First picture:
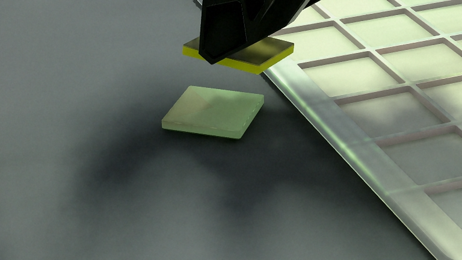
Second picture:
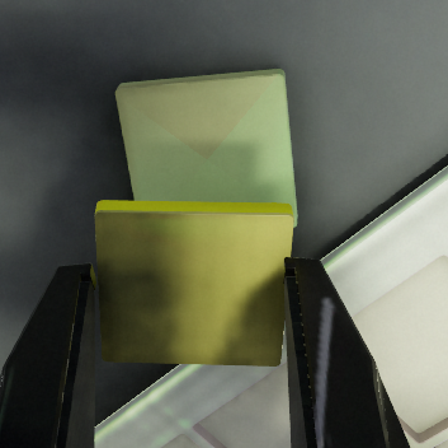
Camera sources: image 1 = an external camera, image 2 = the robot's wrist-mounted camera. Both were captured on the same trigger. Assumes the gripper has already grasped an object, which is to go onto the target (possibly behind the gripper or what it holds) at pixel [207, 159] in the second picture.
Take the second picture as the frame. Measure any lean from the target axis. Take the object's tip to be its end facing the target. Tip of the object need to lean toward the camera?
No

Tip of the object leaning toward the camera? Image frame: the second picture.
Yes

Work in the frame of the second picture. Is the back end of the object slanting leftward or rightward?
It slants rightward.

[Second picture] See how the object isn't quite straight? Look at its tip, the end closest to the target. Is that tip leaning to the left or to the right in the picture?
Left

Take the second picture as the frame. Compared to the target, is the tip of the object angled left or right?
Left.

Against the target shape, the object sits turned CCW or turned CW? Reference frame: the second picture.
CW

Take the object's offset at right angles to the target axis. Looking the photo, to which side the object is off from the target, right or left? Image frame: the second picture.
Right

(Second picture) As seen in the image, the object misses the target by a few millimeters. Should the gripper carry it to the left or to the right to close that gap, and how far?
To the left, 2 mm

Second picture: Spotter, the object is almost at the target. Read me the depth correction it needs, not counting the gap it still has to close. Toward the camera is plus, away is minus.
+9 mm
